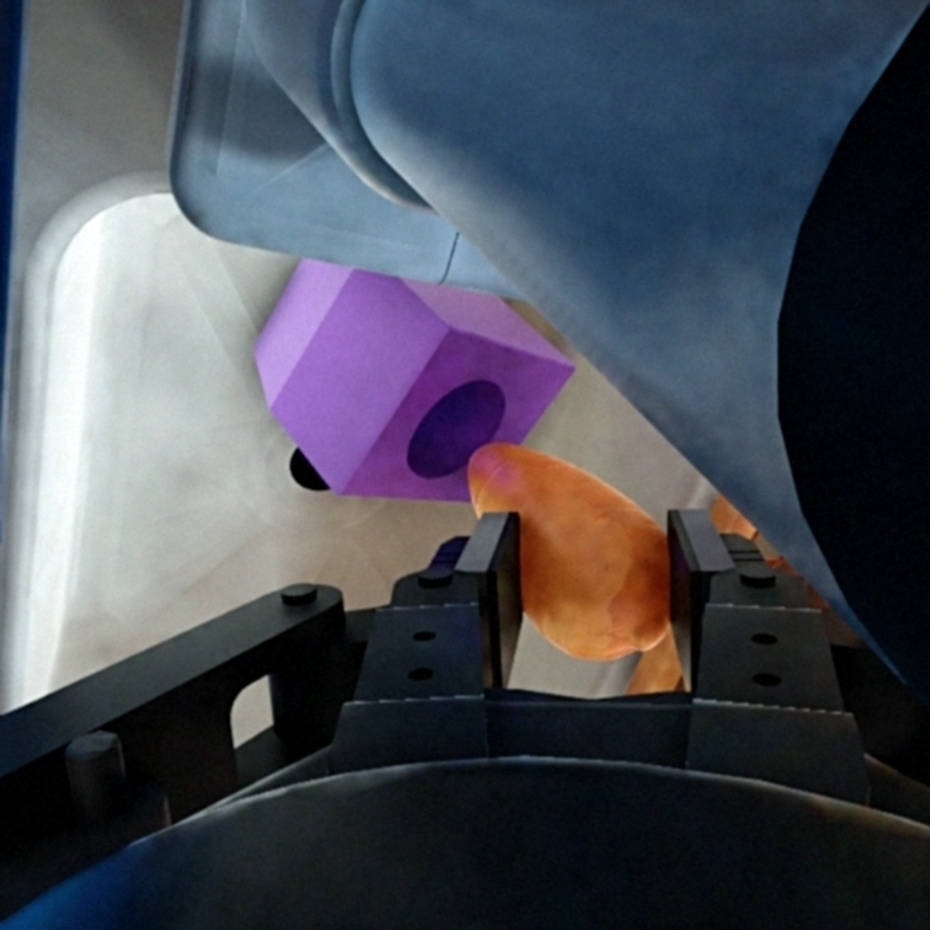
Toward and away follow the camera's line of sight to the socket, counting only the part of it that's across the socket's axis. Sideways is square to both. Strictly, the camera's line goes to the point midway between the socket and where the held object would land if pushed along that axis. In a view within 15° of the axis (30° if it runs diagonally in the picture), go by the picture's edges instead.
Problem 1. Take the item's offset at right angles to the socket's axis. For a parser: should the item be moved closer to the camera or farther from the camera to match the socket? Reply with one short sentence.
It should be moved closer to the camera.
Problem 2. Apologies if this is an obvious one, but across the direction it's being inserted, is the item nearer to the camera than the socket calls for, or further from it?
further
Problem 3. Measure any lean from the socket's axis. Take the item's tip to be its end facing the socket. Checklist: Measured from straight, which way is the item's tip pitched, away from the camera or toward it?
The tip is pitched 8° away from the camera.
